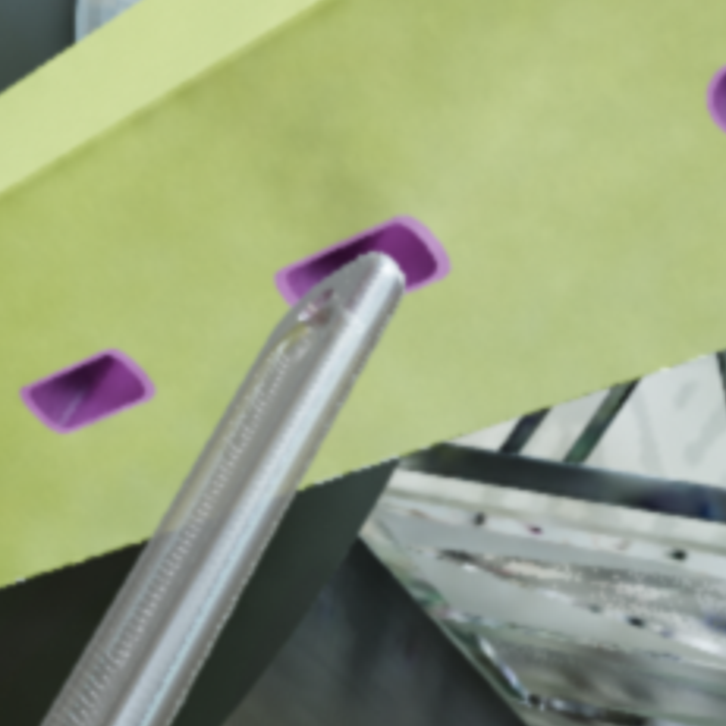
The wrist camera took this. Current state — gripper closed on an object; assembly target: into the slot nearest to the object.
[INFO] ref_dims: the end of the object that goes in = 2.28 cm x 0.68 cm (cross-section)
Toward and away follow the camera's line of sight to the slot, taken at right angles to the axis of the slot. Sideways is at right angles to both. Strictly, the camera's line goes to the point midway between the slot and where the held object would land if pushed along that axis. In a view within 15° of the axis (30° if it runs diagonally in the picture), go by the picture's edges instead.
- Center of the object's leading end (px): (356, 280)
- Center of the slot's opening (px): (360, 273)
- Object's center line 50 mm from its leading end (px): (232, 493)
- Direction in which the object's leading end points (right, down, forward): [0.33, -0.69, 0.64]
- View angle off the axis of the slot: 47°
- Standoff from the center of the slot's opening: 2.1 mm
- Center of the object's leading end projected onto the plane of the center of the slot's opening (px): (361, 271)
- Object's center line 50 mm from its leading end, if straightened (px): (209, 532)

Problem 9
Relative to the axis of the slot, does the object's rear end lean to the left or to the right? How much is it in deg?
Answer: 0°

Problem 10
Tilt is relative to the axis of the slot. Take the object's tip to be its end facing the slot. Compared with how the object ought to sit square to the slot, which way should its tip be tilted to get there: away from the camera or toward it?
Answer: Toward it

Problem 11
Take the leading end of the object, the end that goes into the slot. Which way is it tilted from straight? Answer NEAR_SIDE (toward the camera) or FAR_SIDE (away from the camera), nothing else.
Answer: FAR_SIDE

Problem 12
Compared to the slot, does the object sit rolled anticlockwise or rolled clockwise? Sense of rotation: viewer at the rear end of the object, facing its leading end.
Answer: Anticlockwise

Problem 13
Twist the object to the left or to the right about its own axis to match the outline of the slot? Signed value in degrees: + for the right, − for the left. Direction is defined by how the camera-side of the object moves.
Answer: 4
